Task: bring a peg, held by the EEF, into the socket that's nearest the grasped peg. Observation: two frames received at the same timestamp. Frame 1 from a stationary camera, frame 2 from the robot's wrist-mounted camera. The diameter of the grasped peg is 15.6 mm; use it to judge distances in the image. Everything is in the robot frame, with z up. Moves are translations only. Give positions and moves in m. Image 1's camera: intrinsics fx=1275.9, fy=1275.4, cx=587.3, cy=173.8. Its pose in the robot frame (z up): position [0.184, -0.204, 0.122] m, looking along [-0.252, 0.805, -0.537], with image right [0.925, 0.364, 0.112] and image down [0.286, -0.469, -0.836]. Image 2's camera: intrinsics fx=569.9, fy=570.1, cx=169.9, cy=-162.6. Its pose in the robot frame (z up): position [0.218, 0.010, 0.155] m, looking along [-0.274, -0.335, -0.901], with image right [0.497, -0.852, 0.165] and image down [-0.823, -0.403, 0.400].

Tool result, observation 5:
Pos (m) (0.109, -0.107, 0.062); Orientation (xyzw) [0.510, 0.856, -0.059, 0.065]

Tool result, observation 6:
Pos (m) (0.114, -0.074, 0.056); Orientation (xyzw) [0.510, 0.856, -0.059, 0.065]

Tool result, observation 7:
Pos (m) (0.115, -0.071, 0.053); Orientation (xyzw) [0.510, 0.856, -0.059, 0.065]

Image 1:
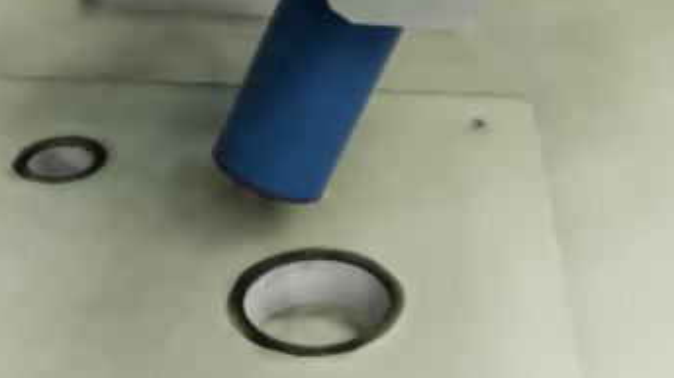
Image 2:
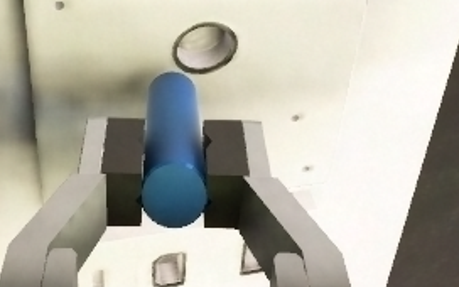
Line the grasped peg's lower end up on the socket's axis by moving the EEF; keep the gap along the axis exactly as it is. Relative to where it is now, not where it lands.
(0.012, -0.008, 0.000)
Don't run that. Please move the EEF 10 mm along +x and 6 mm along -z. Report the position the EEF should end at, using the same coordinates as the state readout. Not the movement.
(0.125, -0.071, 0.047)
